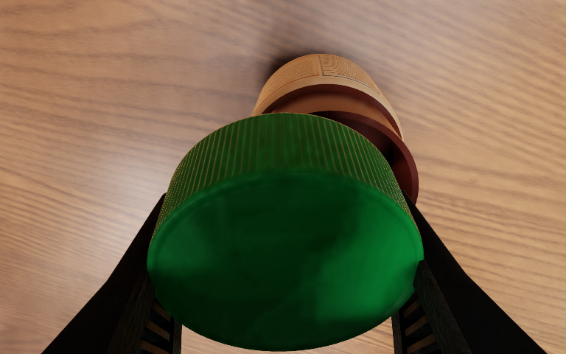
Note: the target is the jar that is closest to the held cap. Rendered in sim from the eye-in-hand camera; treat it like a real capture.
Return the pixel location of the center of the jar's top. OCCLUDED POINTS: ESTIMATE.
(327, 196)
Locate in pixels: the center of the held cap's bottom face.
(283, 215)
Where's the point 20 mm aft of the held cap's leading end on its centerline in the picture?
(285, 268)
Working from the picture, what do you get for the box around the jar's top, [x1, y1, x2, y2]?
[239, 110, 417, 263]
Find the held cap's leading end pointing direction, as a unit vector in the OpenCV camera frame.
[-0.03, -0.59, 0.81]
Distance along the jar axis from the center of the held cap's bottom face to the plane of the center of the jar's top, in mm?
11.9 mm
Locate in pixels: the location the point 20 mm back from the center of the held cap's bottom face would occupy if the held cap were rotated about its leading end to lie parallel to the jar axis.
(279, 261)
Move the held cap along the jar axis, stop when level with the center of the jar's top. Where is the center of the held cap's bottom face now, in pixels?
(285, 194)
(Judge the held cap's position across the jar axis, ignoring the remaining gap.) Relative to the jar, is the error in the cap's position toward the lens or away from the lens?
Toward the lens
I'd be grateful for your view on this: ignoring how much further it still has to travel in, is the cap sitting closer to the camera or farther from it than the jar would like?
closer
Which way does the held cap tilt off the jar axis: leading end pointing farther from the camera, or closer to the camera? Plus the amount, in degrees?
closer, 7°
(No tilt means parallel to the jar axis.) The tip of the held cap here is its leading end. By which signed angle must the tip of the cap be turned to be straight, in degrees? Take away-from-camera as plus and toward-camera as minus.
+7°
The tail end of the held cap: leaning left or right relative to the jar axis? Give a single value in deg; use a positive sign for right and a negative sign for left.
+4
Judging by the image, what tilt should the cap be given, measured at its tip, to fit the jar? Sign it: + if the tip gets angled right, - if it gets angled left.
4°
